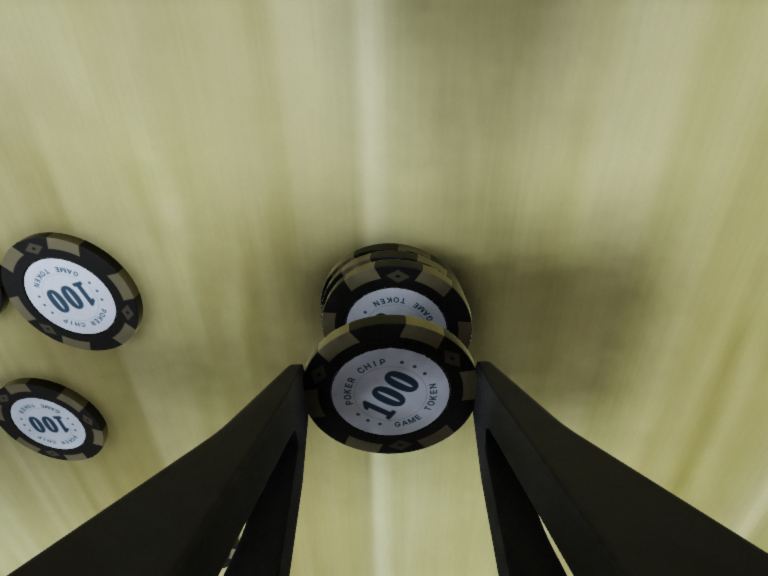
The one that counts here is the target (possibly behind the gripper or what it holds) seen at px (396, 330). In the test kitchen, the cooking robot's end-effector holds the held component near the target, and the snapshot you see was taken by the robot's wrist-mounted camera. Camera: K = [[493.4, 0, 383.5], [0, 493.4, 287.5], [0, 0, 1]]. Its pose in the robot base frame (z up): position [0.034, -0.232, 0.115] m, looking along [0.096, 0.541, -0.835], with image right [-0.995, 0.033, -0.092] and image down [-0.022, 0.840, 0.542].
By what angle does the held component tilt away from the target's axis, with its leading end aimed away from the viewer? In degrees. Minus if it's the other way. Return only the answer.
+2
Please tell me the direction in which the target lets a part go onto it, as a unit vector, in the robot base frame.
[0.00, 0.00, -1.00]
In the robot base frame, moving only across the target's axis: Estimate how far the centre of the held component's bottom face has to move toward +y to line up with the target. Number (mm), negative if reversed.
-0.3
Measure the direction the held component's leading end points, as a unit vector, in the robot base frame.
[0.10, 0.02, -0.99]
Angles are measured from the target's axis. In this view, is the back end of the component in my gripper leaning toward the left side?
No
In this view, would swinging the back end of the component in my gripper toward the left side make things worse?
No
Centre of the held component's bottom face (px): (390, 384)
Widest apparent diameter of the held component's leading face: 173 px
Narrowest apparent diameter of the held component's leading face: 129 px
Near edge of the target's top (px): (403, 265)
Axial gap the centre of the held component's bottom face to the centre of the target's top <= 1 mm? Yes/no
No
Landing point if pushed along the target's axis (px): (396, 331)
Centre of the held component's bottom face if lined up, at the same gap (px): (389, 383)
